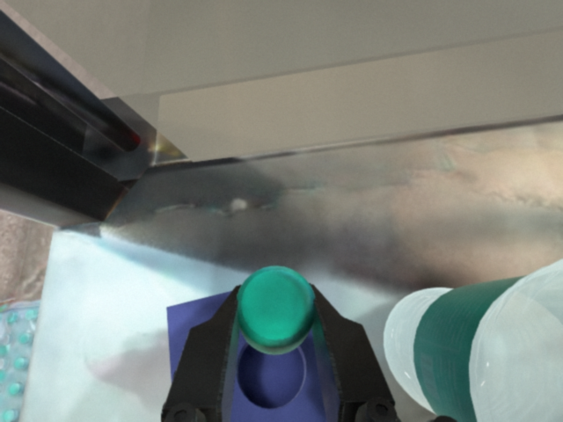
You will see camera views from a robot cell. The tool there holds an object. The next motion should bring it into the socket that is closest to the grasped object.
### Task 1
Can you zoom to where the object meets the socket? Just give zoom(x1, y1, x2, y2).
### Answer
zoom(170, 202, 390, 422)
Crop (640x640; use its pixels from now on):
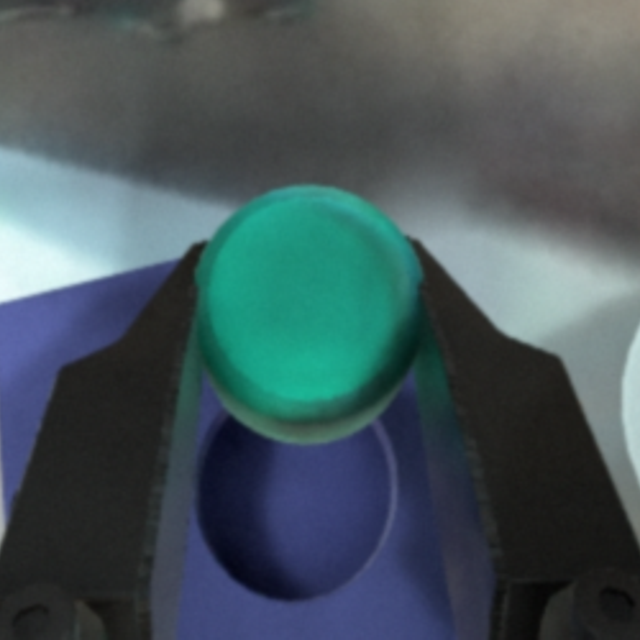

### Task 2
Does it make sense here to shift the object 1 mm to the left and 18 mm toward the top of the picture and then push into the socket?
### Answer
Not yet. That move goes the wrong way. Shift the object 1 mm to the left and 18 mm toward the bottom of the picture. Then push it straight in.
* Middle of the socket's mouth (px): (295, 480)
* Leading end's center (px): (306, 326)
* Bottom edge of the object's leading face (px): (305, 444)
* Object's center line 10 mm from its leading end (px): (308, 308)
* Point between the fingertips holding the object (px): (305, 251)
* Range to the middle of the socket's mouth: 15.3 cm
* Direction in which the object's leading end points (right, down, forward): [-0.04, 0.54, 0.84]

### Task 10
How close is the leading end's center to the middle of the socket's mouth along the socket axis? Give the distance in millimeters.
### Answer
Unclear from nearly end-on: roughly 20 to 37 mm. A look from the side would help.
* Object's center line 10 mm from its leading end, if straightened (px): (307, 308)
